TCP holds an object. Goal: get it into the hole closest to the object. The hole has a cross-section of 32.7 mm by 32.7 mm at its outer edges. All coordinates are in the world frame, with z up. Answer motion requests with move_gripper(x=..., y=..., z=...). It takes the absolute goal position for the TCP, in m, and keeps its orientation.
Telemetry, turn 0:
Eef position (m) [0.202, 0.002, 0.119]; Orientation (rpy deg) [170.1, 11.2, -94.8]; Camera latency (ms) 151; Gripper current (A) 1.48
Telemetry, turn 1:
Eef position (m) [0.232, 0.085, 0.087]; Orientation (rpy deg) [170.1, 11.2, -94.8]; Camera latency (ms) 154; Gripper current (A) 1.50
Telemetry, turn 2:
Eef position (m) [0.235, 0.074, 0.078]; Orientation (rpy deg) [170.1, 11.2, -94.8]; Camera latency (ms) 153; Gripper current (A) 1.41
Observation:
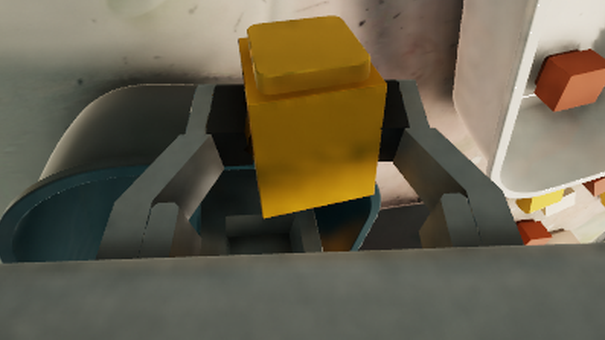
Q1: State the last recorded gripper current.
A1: 1.41 A

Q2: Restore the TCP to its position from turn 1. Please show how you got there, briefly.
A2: Now at [0.235, 0.074, 0.078]
Move by [-0.003, 0.011, 0.009]
x: 0.235 - 0.003 = 0.232
y: 0.074 + 0.011 = 0.085
z: 0.078 + 0.009 = 0.087
So: move_gripper(x=0.232, y=0.085, z=0.087)
